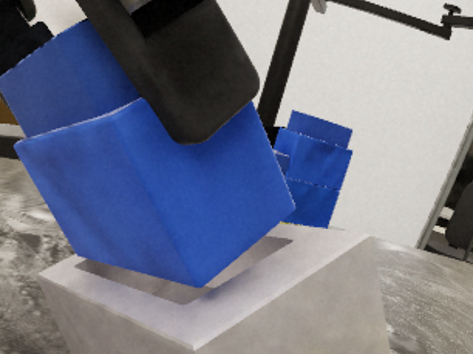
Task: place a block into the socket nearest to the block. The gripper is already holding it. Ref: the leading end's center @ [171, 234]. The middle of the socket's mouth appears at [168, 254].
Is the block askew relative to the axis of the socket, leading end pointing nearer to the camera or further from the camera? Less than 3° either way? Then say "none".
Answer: Further
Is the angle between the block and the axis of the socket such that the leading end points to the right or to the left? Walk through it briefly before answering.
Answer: Leading end at [171, 234]
50 mm back along its center line: [80, 56]
If it were straight, that would be at [107, 46]
The difference has a component of 28.4 px to the left
At about 4.29 px/mm, that's 28.4 / 4.29 = 6.6 mm
Its rear end leans asin(6.6 / 50) = 8° that way, so its leading end points to the right
Answer: Right
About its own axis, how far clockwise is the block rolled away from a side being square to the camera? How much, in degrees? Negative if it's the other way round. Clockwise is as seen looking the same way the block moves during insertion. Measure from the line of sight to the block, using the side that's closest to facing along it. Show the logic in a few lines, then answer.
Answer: Across its leading end, its midline runs from [125, 269] to [213, 202]
Square to the camera, that would run from [117, 262] to [225, 206]
So it's rolled about 27° anticlockwise
Answer: -27
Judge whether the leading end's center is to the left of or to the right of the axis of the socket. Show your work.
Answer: Leading end at [171, 234], socket at [168, 254]
Gap along the axis ≈ 6.7 mm
Pushed straight in, it lands at [179, 257]
Its miss has a component of 9.5 px to the right
Scale that way ≈ 3.78 px/mm
Offset = 9.5 / 3.78 = 2.5 mm
Answer: Right
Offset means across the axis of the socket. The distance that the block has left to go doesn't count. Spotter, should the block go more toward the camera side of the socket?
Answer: No
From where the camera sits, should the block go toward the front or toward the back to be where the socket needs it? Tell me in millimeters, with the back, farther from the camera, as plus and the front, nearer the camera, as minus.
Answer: +5.7 mm
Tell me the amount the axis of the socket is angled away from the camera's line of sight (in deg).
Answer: 72°
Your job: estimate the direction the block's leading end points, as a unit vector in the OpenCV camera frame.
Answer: [0.40, 0.77, 0.49]
